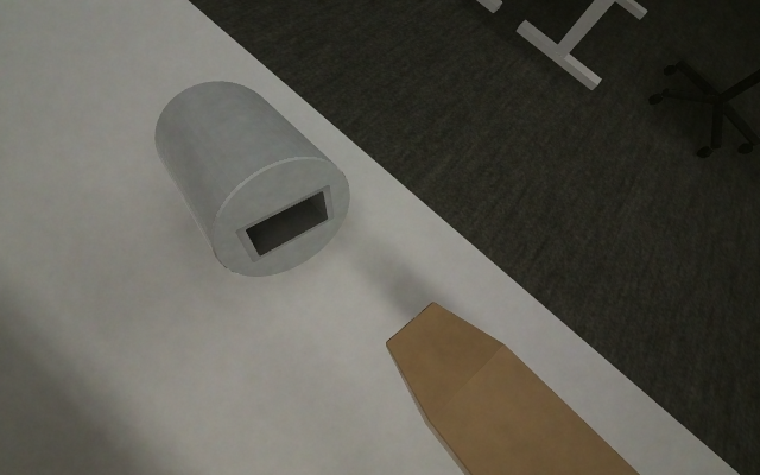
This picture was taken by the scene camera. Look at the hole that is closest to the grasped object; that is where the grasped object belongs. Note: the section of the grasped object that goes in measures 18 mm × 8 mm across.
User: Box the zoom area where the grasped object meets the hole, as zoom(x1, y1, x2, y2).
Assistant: zoom(190, 85, 580, 475)
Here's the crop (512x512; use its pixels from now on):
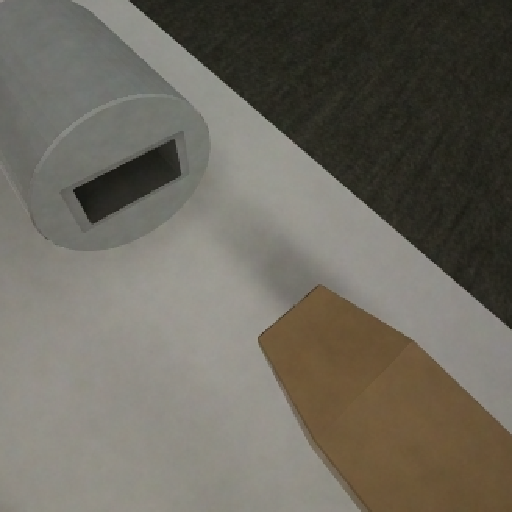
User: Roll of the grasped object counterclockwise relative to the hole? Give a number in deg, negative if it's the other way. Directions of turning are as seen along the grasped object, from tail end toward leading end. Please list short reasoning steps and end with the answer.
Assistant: Across its leading end, its midline runs from (254, 341) to (320, 284)
Matched to the hole, that would run from (254, 339) to (319, 286)
So it's rolled about 5° counterclockwise
Final answer: 5
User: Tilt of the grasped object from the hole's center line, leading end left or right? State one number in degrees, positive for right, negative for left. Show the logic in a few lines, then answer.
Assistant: Leading end at (288, 311)
20 mm back along its center line: (397, 433)
If it were straight, that would be at (397, 434)
The difference has a component of 0.9 px right
At about 8.12 px/mm, that's 0.9 / 8.12 = 0.1 mm
Its tail end leans asin(0.1 / 20) = 0° that way
Final answer: 0
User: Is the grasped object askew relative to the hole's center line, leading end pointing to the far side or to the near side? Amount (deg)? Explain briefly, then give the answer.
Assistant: Leading end at (288, 311)
20 mm back along its center line: (397, 433)
If it were straight, that would be at (397, 434)
The difference has a component of 0.2 px to the far side
At about 1.15 px/mm, that's 0.2 / 1.15 = 0.2 mm
Its tail end leans asin(0.2 / 20) = 1° that way, so its leading end points to the near side
Final answer: Near side, 1°
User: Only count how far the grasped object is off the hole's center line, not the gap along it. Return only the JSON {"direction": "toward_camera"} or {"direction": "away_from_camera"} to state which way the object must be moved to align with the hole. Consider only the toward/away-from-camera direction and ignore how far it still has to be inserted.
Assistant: {"direction": "away_from_camera"}
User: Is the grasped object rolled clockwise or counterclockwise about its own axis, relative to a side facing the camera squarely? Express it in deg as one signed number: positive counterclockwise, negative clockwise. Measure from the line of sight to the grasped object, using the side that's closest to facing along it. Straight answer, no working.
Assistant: -14
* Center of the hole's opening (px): (132, 181)
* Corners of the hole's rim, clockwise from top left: (72, 189), (174, 138), (181, 175), (91, 225)
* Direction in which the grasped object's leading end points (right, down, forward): [-0.63, -0.63, 0.45]
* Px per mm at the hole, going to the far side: 3.3
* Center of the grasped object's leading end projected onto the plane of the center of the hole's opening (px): (148, 153)
